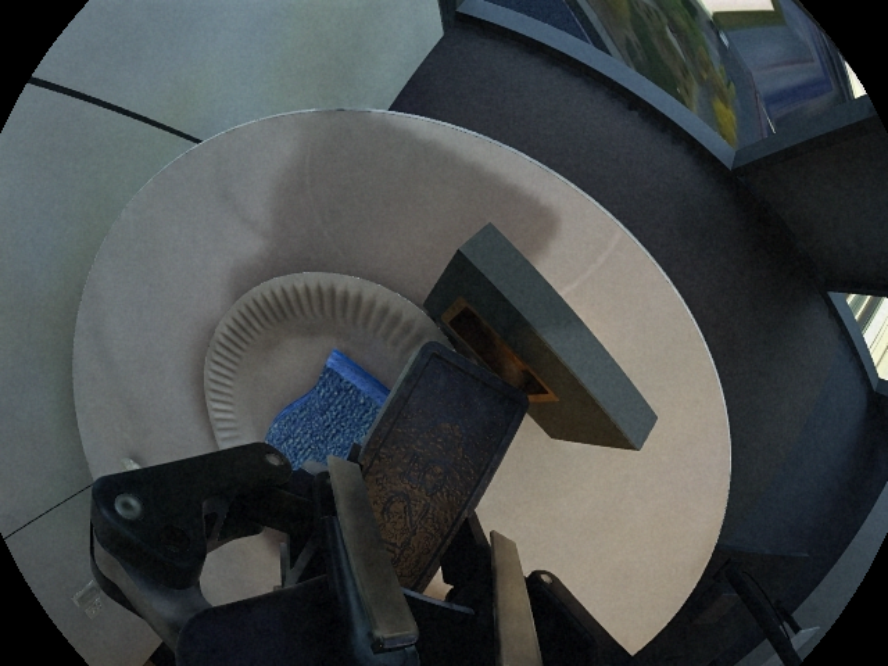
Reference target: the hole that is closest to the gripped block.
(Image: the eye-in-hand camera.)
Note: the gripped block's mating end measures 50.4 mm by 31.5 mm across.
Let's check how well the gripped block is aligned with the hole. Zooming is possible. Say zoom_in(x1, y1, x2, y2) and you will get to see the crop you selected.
zoom_in(280, 210, 640, 570)
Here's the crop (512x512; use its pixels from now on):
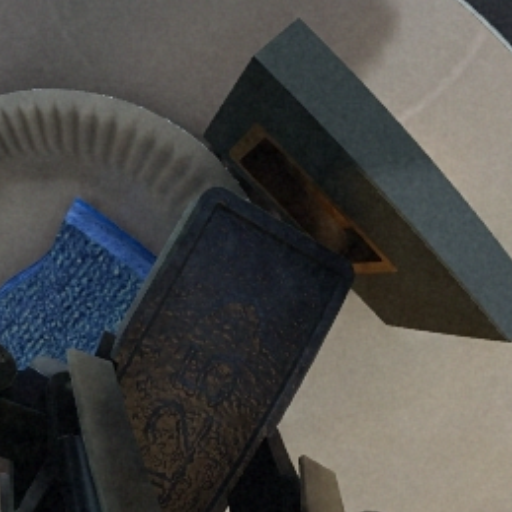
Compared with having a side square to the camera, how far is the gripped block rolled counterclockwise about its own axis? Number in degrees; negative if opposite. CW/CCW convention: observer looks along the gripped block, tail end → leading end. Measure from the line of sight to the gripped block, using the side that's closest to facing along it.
-14
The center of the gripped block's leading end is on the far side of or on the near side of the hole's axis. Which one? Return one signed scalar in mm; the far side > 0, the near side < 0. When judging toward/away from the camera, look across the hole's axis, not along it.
-2
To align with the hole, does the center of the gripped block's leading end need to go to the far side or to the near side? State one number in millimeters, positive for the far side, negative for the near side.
2
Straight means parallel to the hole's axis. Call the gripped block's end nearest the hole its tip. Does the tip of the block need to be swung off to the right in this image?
Yes.
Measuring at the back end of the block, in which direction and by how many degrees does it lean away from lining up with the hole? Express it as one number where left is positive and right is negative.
-15°
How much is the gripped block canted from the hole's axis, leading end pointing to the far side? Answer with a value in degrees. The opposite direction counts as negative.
-5
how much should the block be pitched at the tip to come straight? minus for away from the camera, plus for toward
-5°
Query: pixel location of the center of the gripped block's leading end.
(274, 227)
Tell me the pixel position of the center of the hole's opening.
(306, 208)
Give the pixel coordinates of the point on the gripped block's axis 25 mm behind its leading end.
(235, 300)
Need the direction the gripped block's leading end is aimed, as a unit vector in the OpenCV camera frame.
[0.48, -0.84, 0.25]
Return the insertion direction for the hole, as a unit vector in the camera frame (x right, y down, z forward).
[0.68, -0.67, 0.30]
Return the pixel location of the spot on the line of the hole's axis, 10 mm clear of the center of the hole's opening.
(286, 230)
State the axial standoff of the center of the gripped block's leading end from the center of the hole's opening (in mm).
13
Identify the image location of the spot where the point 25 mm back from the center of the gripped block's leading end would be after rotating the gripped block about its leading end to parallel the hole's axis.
(217, 287)
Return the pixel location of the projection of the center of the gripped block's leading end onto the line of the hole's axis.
(280, 236)
